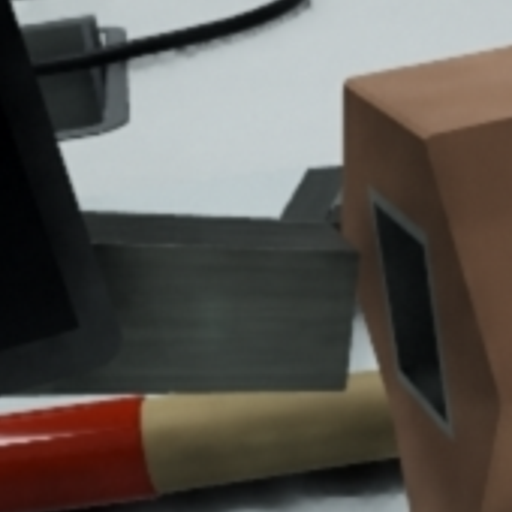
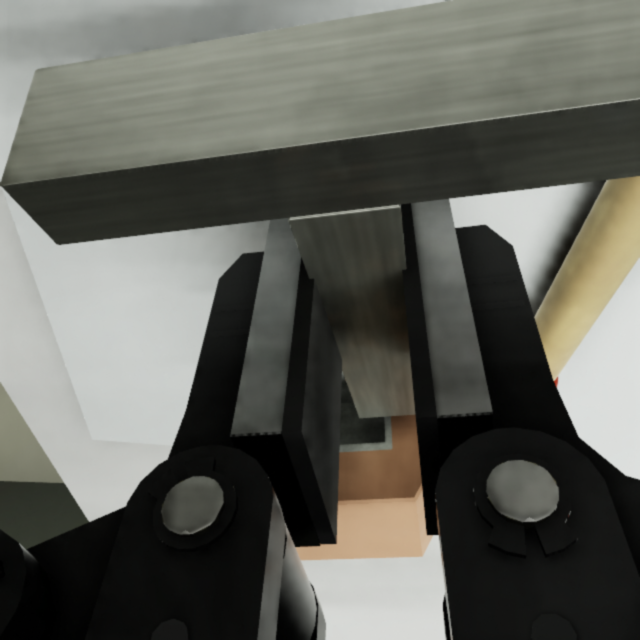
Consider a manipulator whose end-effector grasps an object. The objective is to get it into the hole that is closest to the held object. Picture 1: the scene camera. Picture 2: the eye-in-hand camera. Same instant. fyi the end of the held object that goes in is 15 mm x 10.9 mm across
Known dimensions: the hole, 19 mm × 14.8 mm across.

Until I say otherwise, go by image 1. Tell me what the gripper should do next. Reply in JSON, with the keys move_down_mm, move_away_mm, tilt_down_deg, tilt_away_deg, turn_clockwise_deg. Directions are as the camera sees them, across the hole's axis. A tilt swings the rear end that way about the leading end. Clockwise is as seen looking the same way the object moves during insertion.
{"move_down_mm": 2.5, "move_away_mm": -8.2, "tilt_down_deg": 14, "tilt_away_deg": 6, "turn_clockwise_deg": 0}
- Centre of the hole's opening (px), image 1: [410, 312]
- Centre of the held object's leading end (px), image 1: [339, 305]
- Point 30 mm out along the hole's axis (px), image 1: [112, 389]
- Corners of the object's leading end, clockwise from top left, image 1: [330, 220], [362, 250], [347, 391], [318, 353]
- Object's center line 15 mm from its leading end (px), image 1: [195, 303]
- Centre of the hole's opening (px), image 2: [345, 401]
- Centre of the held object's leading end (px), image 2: [386, 378]
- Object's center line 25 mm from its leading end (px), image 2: [374, 314]
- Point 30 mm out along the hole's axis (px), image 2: [318, 290]
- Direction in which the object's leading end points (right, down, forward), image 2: [0.17, 0.46, 0.87]
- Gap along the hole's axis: 5.1 mm
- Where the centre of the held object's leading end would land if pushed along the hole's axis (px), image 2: [389, 394]
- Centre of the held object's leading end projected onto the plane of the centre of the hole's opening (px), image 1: [384, 293]

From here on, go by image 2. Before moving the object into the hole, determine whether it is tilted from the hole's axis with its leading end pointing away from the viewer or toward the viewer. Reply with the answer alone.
Away
